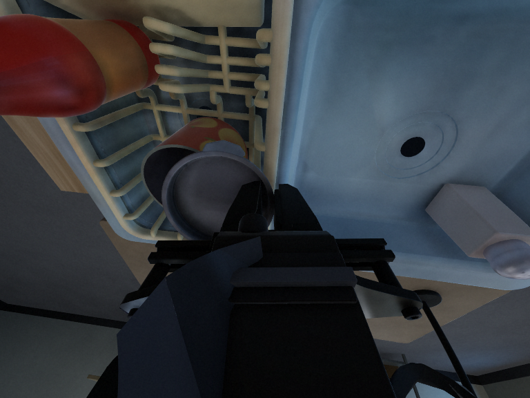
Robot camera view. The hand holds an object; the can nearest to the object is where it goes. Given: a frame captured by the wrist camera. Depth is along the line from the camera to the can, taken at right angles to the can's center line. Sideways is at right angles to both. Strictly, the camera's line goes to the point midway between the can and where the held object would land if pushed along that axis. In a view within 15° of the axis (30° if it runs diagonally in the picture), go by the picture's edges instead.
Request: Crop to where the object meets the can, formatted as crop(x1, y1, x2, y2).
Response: crop(40, 20, 370, 350)
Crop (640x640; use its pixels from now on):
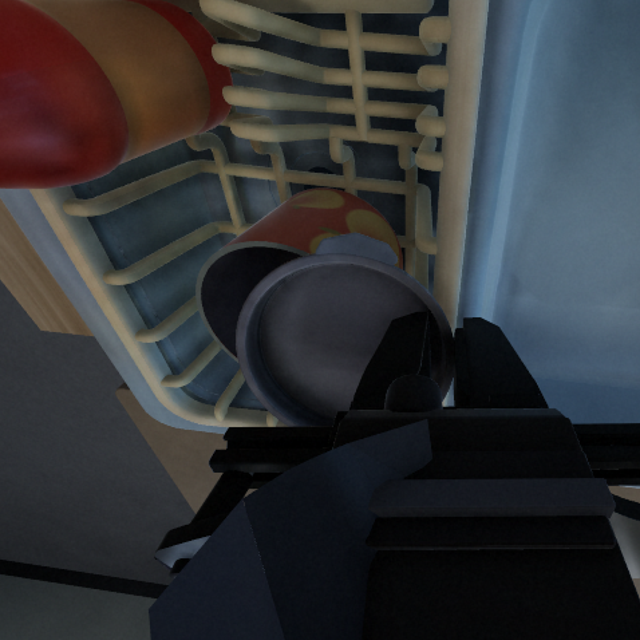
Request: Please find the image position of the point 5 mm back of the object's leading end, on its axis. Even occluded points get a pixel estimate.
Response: x=349, y=355
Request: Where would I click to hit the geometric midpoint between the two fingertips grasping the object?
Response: x=442, y=348
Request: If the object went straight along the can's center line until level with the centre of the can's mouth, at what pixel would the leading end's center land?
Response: x=360, y=330
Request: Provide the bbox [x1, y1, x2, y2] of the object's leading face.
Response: [258, 257, 443, 422]
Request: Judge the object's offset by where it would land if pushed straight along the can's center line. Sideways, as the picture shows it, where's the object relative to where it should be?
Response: Too far right
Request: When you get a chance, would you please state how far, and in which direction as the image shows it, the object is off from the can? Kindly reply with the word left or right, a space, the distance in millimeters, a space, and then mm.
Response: right 21.4 mm
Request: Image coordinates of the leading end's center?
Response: x=352, y=348
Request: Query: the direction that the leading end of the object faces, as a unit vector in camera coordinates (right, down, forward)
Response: [-0.03, -0.44, 0.90]
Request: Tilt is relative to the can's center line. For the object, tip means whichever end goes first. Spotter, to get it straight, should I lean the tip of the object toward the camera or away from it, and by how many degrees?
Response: Toward the camera, 15.4°
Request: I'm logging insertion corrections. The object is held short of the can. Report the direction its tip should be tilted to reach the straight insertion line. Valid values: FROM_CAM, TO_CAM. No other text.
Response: TO_CAM
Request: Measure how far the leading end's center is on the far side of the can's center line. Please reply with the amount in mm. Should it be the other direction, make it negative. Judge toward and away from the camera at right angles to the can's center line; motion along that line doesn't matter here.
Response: -14.7
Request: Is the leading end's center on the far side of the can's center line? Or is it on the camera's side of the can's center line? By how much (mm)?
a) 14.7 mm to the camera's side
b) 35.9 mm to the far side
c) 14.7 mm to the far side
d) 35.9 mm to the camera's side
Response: a
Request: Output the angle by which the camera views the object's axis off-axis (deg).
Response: 28.4°
